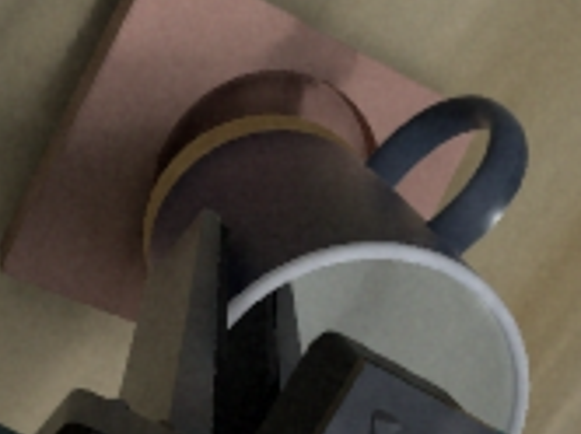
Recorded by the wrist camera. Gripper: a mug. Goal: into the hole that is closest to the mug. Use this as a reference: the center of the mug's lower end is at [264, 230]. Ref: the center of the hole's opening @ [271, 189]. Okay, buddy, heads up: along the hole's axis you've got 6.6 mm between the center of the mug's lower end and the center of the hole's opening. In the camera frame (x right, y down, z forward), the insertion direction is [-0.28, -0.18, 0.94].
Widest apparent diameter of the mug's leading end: 241 px
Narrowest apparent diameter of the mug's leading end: 219 px
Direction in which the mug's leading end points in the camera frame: [-0.17, -0.25, 0.95]
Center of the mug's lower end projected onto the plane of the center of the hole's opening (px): [258, 223]
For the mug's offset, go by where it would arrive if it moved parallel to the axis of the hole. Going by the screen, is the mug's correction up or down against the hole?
The correction is up on the screen.
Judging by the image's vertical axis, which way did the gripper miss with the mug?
Down
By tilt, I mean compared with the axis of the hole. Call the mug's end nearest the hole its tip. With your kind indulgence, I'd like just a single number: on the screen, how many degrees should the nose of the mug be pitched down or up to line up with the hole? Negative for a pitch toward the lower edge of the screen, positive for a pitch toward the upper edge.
-3.8°
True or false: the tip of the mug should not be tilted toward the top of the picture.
True
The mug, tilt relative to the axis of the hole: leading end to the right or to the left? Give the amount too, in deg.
Right, 6.1°
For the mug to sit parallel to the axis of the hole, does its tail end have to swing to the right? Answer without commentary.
Yes
